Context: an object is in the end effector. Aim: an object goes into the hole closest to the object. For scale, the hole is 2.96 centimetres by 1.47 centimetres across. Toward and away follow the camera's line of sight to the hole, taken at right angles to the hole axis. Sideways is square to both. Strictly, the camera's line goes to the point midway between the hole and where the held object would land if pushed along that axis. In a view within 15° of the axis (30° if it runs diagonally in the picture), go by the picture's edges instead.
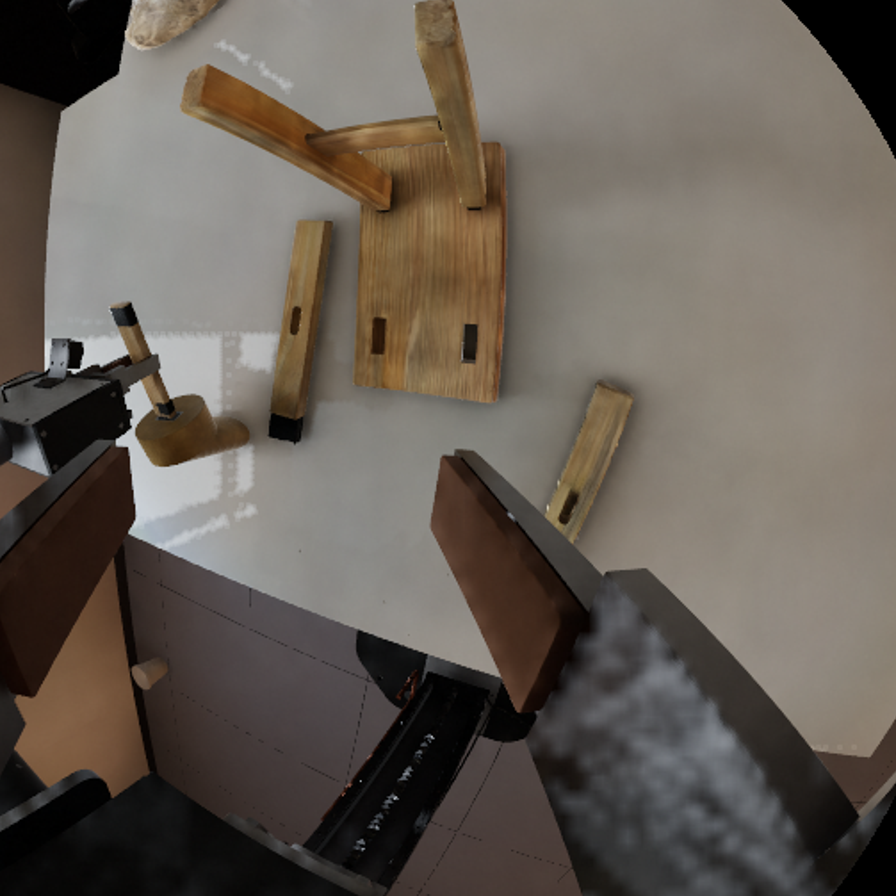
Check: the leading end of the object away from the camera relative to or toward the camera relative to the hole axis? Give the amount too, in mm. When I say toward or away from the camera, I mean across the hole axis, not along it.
Unclear from this view: probably between 10.0 mm toward and 10.0 mm away. A closer look or another angle would help.
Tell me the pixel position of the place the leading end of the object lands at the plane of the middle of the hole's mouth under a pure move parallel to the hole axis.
(167, 416)
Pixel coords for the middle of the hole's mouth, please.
(168, 416)
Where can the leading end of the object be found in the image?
(166, 414)
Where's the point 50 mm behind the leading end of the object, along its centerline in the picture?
(150, 377)
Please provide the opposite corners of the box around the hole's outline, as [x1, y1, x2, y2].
[157, 412, 181, 420]
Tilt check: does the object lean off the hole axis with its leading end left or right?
left
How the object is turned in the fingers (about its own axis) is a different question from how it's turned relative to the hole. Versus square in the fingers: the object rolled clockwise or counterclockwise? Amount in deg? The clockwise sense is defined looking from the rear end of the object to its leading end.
Unclear from this view: somewhere between 26° clockwise and 9° counterclockwise. I'd look again from closer, or from another side.
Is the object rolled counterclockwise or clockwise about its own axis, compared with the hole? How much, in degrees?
Can't tell exactly from this view: probably between 14° clockwise and 21° counterclockwise. A closer look or another angle would help.
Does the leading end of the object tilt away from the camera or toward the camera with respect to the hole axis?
away
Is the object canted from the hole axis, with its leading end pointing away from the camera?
yes
